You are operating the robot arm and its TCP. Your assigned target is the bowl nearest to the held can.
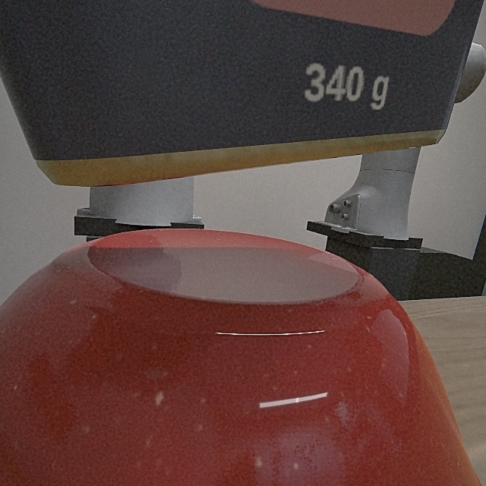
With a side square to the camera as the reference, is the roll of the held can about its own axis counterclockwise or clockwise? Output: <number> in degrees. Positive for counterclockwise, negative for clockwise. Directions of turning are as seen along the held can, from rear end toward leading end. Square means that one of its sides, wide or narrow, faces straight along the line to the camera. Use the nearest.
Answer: 33
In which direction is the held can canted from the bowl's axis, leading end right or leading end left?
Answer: right
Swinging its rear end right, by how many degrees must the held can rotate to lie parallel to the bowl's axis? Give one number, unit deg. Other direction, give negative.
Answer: 9
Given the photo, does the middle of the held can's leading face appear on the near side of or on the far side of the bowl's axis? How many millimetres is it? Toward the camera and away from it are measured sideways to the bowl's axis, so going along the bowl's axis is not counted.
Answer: 13.9 mm to the near side
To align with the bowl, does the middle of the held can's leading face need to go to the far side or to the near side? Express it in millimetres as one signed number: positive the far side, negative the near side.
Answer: 13.9
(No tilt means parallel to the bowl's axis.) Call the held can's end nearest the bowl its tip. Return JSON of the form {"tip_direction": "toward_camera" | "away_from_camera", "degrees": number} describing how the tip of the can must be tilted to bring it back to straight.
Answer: {"tip_direction": "toward_camera", "degrees": 14}
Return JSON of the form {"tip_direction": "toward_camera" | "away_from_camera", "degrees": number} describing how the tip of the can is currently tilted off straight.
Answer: {"tip_direction": "away_from_camera", "degrees": 14}
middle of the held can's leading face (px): (265, 154)
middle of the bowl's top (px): (230, 250)
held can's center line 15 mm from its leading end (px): (264, 88)
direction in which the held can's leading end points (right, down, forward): [0.05, 0.91, 0.41]
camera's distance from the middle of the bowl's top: 8.6 cm
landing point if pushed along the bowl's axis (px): (251, 263)
